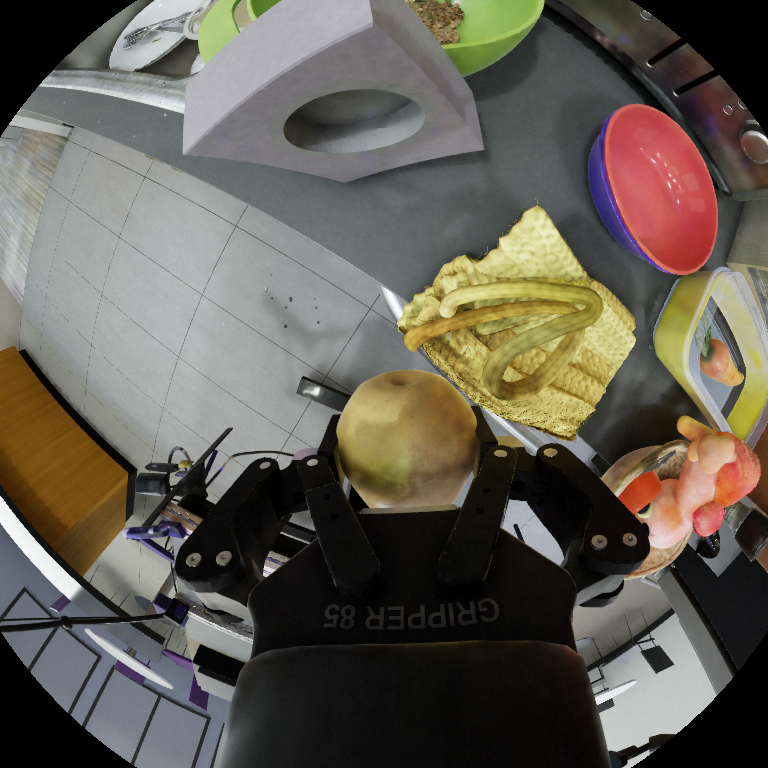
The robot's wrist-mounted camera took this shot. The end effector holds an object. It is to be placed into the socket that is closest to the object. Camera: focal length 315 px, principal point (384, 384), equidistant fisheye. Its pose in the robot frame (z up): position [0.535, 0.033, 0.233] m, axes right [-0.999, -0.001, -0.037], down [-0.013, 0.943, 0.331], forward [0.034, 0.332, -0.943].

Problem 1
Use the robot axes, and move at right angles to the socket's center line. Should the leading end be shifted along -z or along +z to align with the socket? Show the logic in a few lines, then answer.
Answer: Move right ≈ -7.4 mm, along [-0.99, -0.11, -0.05]
Move farther from the camera ≈ 13.5 mm, along [0.05, 0.01, -1.00]
z: -7.4 × -0.05 + 13.5 × -1.0 = -13.1 mm
=> -z
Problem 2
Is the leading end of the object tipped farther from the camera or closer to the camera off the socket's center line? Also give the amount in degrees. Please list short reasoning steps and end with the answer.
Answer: If it were straight, the object would be seen about 108° from end-on
It's seen about 110° from end-on
Its tail end leans 110 - 108 = 2° farther from the camera, so its leading end points closer to the camera
=> 2 degrees closer
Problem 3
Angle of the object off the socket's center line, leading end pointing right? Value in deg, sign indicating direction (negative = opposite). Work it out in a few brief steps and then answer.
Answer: Leading end at (400, 378)
50 mm back along its center line: (409, 471)
If it were straight, that would be at (409, 473)
The difference has a component of 0.0 px right
At about 2.0 px/mm, that's 0.0 / 2.0 = 0.0 mm
Its tail end leans asin(0.0 / 50) = 0° that way
=> 0
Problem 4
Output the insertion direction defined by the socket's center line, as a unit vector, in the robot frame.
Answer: [0.11, -0.99, 0.00]
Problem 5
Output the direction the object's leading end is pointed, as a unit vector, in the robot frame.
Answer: [0.11, -0.99, 0.03]
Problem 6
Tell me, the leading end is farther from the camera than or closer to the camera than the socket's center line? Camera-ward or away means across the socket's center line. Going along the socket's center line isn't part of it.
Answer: closer
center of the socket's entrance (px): (354, 126)
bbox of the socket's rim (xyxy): [283, 89, 424, 152]
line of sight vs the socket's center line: 62 degrees
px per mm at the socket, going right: 2.2
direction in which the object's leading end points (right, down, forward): [-0.11, -0.93, -0.35]
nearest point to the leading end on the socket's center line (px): (383, 371)
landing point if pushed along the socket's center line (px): (369, 111)
